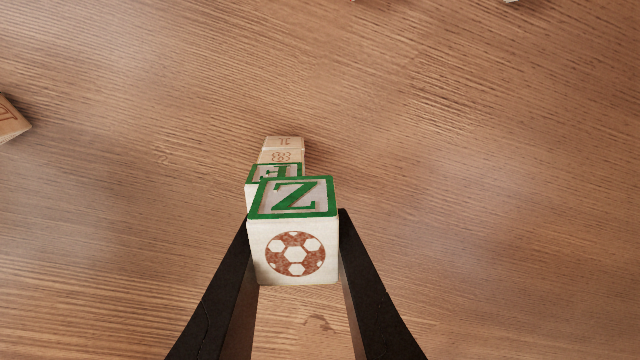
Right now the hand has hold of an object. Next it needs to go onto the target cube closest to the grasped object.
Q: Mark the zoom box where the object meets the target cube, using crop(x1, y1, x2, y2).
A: crop(210, 100, 390, 280)
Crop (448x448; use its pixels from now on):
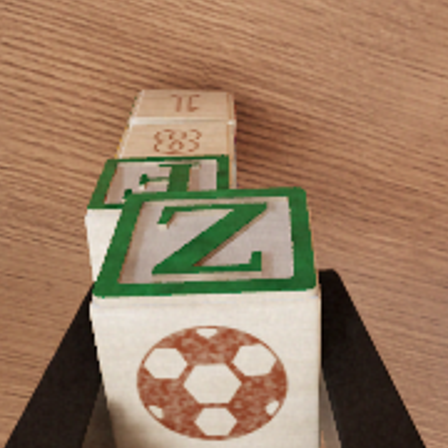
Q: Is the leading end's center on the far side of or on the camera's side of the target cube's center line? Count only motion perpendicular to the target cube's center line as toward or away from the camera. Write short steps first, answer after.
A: Leading end at (222, 265), target cube at (164, 273)
Gap along the axis ≈ 22.0 mm
Pushed straight on, it lands at (221, 210)
Its miss has a component of 65.4 px towards the camera
Scale that way ≈ 4.33 px/mm
Offset = 65.4 / 4.33 = 15.1 mm
Answer: Camera's side
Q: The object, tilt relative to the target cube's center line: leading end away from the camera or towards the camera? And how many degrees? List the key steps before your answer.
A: Leading end at (222, 265)
20 mm back along its center line: (216, 339)
If it were straight, that would be at (224, 333)
The difference has a component of 7.1 px away from the camera
At about 5.67 px/mm, that's 7.1 / 5.67 = 1.3 mm
Its rear end leans asin(1.3 / 20) = 4° that way, so its leading end points towards the camera
Answer: Towards, 4°
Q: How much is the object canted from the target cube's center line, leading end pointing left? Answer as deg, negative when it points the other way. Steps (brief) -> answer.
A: Leading end at (222, 265)
20 mm back along its center line: (216, 339)
If it were straight, that would be at (224, 333)
The difference has a component of 7.9 px left
At about 6.82 px/mm, that's 7.9 / 6.82 = 1.2 mm
Its rear end leans asin(1.2 / 20) = 3° that way, so its leading end points right
Answer: -3
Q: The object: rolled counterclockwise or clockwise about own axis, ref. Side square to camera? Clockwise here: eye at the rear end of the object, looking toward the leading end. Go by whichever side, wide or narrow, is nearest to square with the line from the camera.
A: Counterclockwise
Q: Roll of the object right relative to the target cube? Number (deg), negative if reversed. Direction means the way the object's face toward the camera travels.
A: -2
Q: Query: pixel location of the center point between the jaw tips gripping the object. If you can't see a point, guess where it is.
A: (207, 288)
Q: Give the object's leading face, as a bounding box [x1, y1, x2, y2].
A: [125, 185, 309, 336]
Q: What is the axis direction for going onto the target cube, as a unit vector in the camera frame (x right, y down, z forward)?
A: [-0.08, -0.41, 0.91]
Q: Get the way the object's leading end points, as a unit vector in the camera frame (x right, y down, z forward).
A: [-0.02, -0.47, 0.88]
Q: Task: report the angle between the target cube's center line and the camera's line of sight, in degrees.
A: 31°
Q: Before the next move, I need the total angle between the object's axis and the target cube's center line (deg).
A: 5°
